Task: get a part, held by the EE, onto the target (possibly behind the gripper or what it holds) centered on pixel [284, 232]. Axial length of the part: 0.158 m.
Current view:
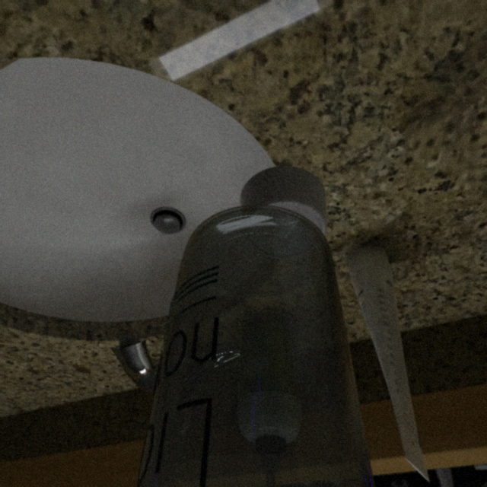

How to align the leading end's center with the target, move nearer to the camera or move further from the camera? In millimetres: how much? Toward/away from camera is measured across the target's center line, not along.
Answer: 2.0 mm nearer

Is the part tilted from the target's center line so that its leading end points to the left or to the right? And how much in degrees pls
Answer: 0 degrees

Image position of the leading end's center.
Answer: [257, 256]

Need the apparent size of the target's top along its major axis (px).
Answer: 84

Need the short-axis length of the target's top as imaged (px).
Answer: 59

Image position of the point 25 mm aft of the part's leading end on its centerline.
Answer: [257, 310]

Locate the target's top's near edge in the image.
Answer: [285, 200]

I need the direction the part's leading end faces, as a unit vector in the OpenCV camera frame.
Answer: [0.03, -0.71, 0.70]

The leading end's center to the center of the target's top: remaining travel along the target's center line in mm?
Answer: 10.8 mm

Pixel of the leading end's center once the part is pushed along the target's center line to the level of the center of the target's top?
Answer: [257, 237]

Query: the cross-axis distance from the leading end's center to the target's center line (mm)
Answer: 11.2
